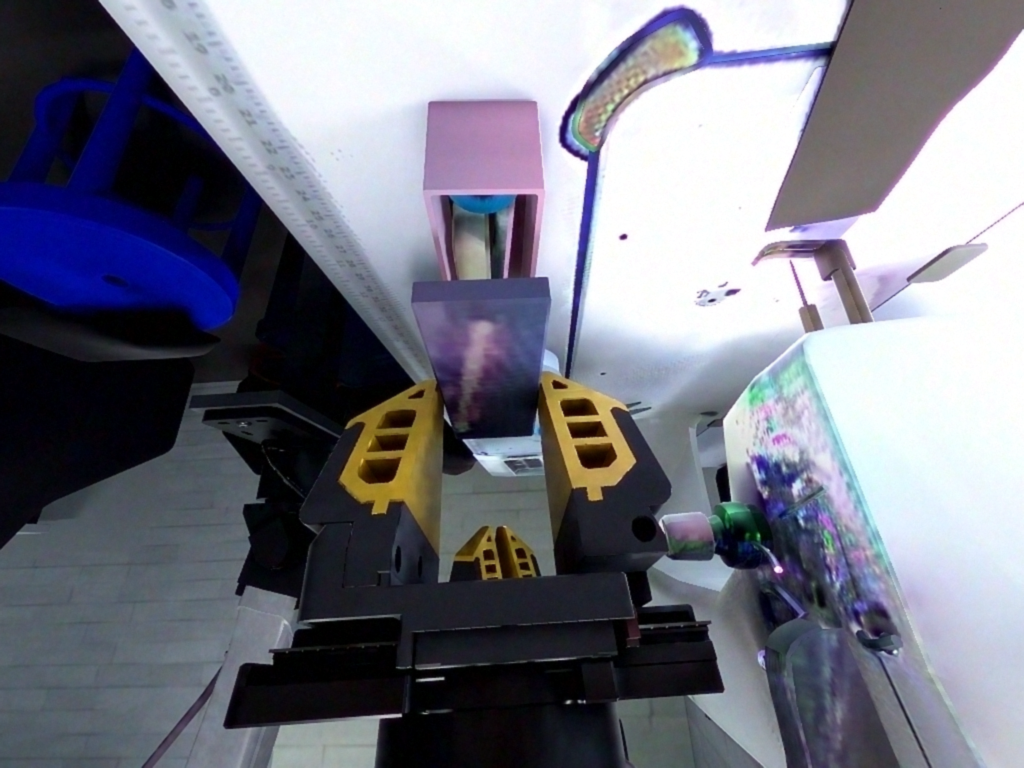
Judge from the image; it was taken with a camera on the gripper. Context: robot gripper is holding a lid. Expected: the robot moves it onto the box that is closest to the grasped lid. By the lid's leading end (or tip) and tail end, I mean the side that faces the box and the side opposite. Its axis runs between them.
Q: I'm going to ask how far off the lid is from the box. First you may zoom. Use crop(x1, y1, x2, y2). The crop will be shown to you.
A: crop(330, 90, 710, 470)
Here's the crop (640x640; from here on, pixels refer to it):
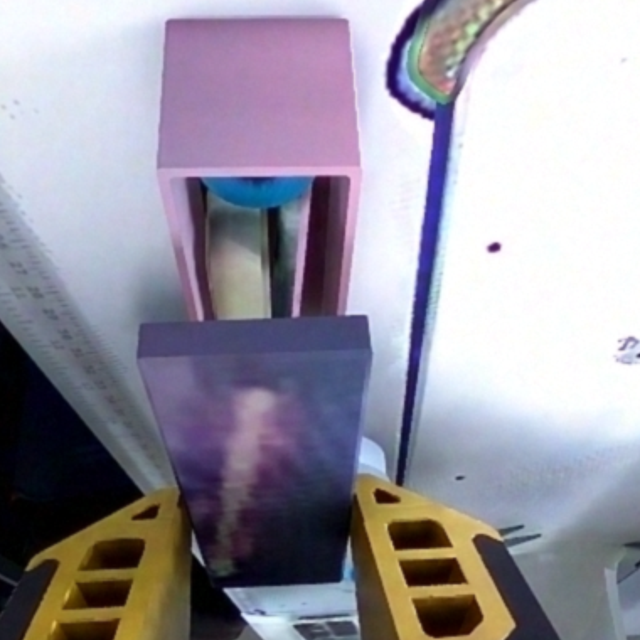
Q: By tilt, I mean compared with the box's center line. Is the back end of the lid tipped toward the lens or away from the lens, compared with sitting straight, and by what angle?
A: Toward the lens, 7°
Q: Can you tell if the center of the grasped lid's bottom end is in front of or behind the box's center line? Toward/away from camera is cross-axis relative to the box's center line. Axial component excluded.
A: behind
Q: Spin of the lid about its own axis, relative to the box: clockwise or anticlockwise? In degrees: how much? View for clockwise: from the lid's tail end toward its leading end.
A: anticlockwise, 1 degree
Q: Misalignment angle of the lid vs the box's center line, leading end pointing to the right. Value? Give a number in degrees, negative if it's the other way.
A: -1
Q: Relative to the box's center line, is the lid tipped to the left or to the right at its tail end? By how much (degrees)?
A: right, 1 degree
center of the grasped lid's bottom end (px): [268, 474]
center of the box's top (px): [267, 338]
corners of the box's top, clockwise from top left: [155, 169], [360, 167], [330, 432], [216, 434]
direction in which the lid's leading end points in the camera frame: [-0.05, -0.88, 0.48]
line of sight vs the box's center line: 55 degrees
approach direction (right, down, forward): [-0.03, -0.93, 0.37]
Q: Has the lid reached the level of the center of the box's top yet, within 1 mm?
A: no
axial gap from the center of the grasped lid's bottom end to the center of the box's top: 28.3 mm
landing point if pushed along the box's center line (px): [267, 364]
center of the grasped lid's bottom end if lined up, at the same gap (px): [269, 454]
